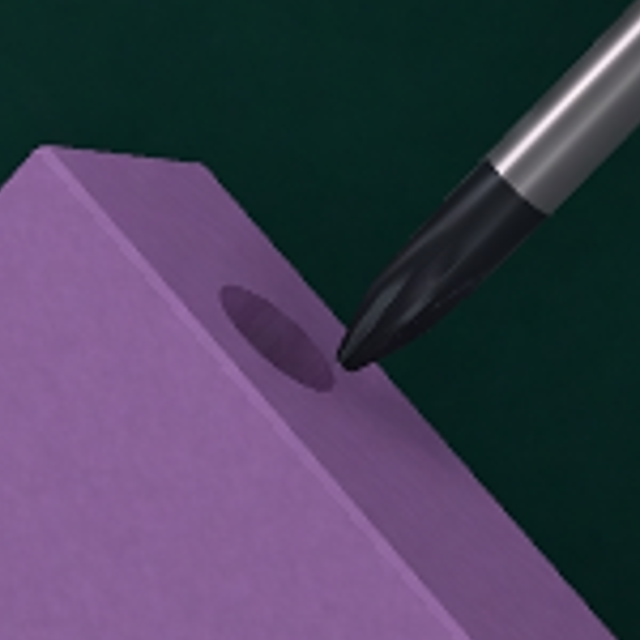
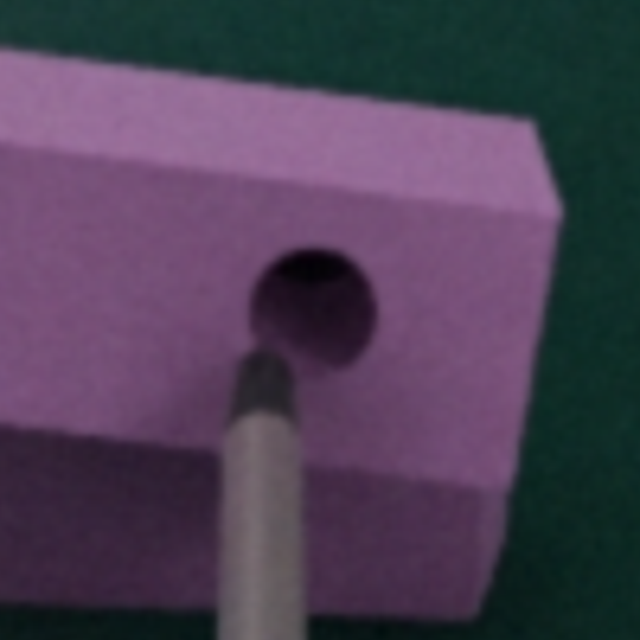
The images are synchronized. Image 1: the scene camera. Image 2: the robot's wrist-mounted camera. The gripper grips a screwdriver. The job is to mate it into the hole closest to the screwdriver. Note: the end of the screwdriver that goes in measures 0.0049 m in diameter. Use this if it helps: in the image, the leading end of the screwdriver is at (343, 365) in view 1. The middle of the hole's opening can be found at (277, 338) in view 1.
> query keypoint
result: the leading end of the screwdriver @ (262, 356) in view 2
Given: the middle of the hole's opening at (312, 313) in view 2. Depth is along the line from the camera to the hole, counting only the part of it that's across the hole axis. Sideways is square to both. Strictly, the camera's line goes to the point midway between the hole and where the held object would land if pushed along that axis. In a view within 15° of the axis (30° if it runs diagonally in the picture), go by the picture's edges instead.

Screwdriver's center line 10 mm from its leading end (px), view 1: (469, 237)
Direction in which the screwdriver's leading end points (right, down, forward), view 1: [-0.67, 0.70, 0.24]
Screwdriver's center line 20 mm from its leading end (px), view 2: (259, 491)
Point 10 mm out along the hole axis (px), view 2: (314, 356)
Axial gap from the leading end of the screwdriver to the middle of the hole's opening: 1 mm
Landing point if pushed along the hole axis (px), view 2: (263, 352)
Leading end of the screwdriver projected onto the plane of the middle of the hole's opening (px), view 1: (333, 376)

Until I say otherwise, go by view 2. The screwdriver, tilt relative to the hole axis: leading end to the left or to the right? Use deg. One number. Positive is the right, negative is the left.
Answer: 0

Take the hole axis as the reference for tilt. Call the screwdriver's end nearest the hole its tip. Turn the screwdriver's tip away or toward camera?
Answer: away

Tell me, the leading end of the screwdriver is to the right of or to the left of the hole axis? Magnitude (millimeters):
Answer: 3 mm left

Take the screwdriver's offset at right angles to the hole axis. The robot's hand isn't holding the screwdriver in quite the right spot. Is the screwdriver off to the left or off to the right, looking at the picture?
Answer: It's off to the left.

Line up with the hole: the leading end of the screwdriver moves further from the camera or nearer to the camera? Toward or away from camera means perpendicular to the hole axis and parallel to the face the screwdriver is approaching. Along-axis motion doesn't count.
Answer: Nearer
